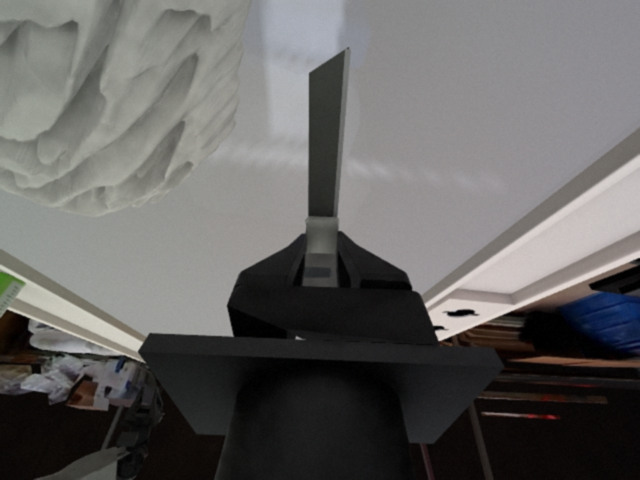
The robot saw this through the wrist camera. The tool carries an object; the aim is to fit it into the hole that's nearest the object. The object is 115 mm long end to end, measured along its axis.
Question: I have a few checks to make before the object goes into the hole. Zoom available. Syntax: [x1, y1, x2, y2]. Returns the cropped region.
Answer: [220, 110, 430, 320]
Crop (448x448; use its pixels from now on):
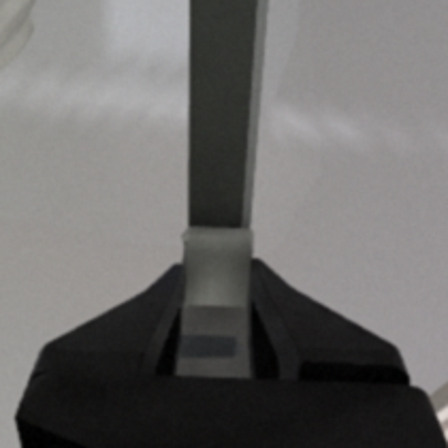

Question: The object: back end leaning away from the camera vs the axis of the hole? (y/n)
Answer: yes

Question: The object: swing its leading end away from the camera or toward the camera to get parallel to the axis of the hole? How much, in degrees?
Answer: away, 20.4 deg

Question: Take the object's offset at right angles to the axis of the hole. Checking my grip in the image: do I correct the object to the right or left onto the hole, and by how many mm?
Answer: Left, 2.4 mm

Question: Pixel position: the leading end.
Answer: (216, 304)

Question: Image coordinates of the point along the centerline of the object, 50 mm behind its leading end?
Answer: (222, 160)

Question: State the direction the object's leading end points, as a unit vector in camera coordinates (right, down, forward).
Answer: [-0.03, 0.82, 0.57]

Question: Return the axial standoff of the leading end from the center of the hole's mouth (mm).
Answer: 29.6 mm

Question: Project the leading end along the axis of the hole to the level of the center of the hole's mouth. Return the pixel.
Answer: (213, 346)

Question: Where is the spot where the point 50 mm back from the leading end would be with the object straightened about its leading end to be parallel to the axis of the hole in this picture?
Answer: (223, 199)
